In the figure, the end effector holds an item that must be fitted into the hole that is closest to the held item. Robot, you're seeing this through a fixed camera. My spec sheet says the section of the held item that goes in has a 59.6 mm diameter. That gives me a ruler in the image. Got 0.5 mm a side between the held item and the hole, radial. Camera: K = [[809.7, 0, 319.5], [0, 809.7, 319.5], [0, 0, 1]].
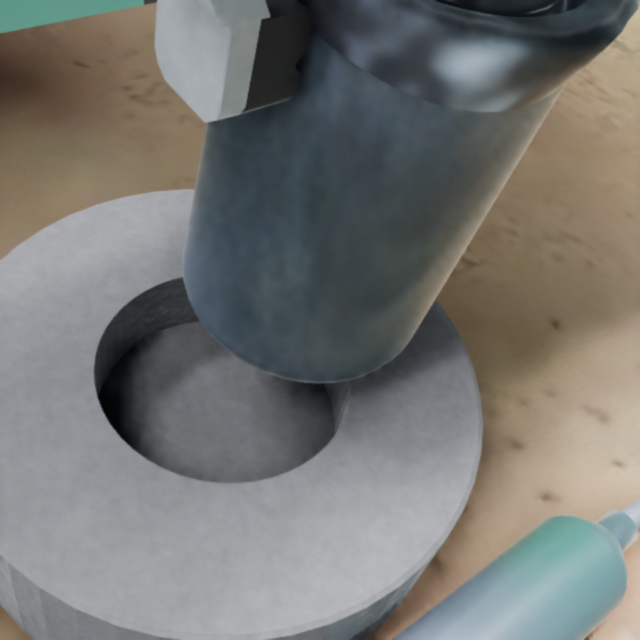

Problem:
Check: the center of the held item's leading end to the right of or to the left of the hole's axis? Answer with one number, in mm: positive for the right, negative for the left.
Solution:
13.5
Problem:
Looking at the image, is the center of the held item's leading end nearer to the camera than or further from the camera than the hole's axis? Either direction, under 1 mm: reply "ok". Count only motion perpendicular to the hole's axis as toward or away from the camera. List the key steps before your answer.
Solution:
Bottom at (301, 285), hole at (226, 368)
Gap along the axis ≈ 10.2 mm
Pushed straight in, it lands at (294, 311)
Its miss has a component of 69.7 px further from the camera
Scale that way ≈ 3.15 px/mm
Offset = 69.7 / 3.15 = 22.1 mm
Answer: further
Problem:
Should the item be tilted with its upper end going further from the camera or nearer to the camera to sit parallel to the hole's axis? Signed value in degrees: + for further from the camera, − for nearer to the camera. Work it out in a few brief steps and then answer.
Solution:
If it were straight, the item would be seen about 43° from end-on
It's seen about 41° from end-on
Its upper end leans 43 - 41 = 2° nearer to the camera, so its bottom points further from the camera
Answer: 2
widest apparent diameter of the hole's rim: 258 px
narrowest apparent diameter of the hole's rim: 207 px
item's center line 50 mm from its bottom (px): (360, 131)
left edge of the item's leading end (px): (186, 254)
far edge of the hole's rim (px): (249, 277)
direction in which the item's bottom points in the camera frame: [-0.25, 0.58, 0.78]
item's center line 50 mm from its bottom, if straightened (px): (344, 119)
